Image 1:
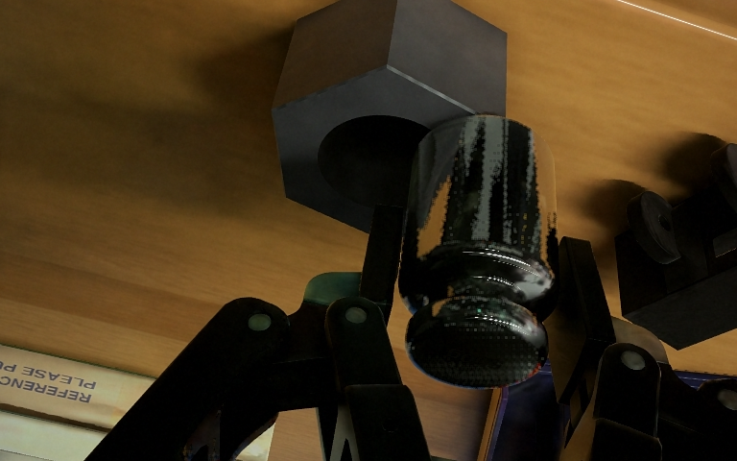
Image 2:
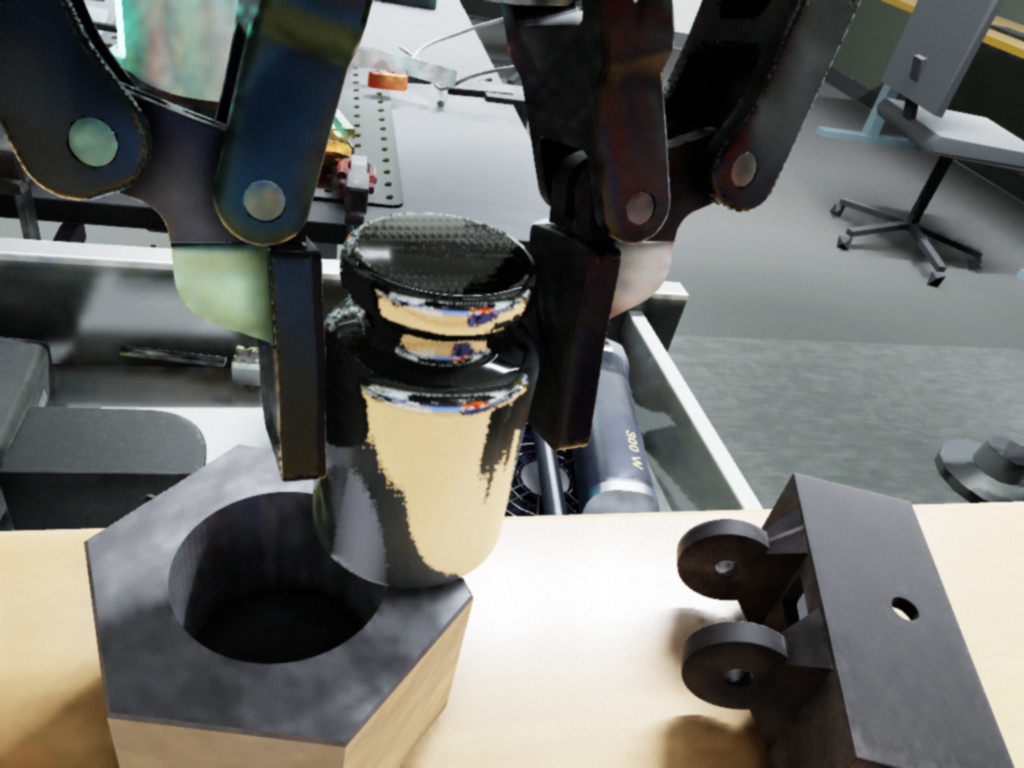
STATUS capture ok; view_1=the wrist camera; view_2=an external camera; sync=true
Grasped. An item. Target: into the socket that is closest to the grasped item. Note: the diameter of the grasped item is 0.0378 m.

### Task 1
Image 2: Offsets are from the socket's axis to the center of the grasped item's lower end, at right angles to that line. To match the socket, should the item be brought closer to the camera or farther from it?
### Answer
Closer
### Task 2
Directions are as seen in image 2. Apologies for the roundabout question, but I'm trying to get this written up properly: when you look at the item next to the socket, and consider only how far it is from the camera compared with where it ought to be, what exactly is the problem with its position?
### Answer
It's too far from the camera
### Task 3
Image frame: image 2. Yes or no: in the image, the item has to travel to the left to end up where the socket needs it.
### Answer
Yes
